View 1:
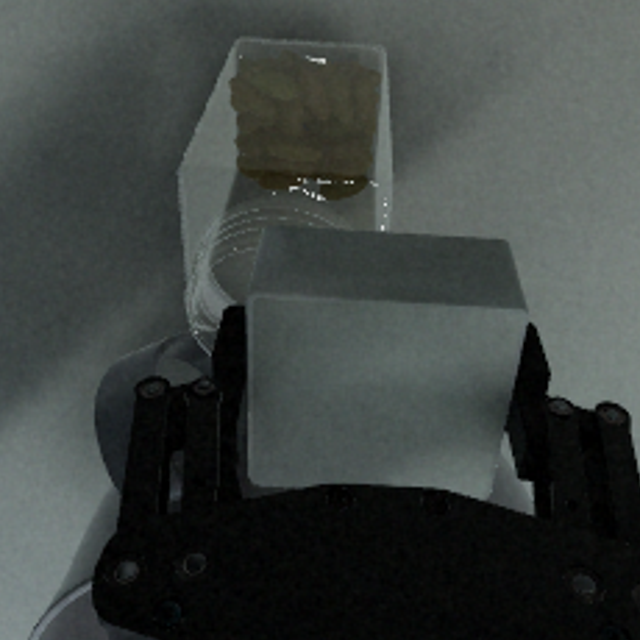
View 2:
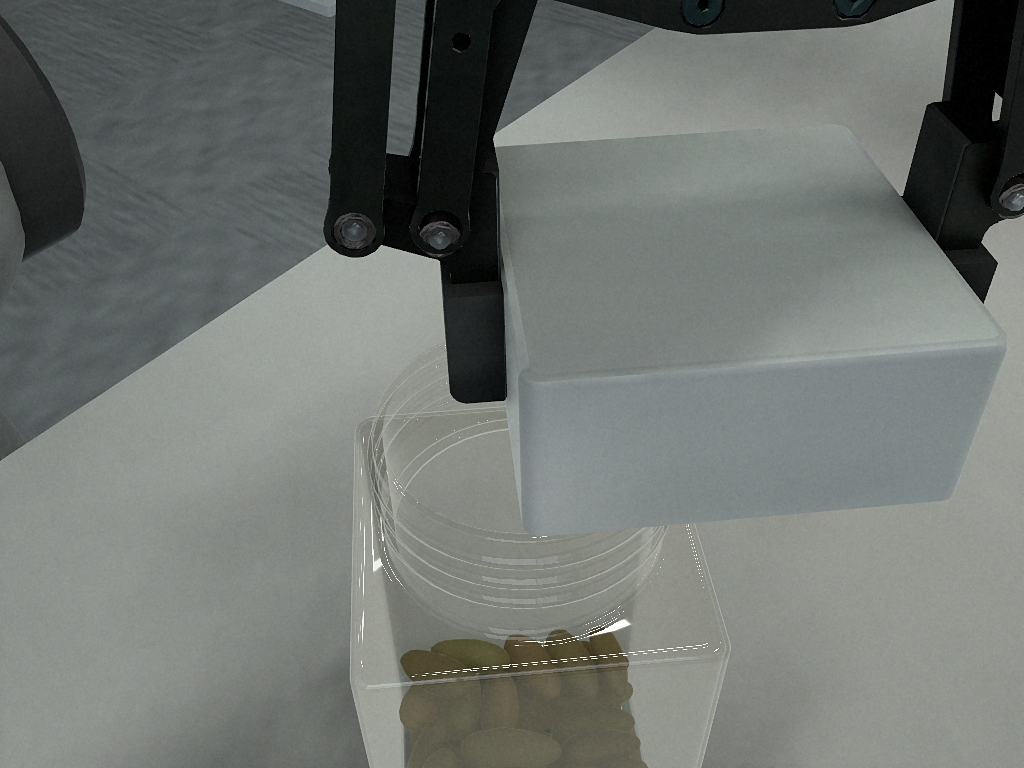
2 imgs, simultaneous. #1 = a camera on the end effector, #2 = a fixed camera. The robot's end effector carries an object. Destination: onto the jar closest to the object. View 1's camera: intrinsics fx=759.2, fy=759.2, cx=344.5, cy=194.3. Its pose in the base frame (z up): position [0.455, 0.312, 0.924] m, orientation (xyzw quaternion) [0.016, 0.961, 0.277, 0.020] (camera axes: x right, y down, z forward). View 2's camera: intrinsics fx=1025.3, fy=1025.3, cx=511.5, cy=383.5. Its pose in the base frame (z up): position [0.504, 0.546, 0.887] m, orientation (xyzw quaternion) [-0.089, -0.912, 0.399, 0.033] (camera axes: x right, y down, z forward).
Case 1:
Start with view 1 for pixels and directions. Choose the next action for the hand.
Tilt the object's rear end 2.6 deg away from the viewer, pivoting on its leading end. Move the object 26 mm to the left and 2 mm away from the viewer. Then slide it straight on.
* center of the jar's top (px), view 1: (275, 316)
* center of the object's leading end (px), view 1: (377, 329)
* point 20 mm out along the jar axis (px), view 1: (265, 374)
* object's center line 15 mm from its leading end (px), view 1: (378, 371)
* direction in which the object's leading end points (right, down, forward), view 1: [0.03, -0.49, 0.87]
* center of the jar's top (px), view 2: (523, 420)
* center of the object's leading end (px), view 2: (693, 378)
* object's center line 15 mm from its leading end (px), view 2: (703, 296)
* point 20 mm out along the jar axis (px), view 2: (522, 316)
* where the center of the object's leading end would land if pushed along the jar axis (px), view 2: (690, 399)
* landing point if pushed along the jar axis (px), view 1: (377, 317)

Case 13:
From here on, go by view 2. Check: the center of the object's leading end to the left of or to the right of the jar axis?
right

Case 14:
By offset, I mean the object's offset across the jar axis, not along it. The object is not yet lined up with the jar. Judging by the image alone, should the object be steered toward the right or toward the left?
Toward the left
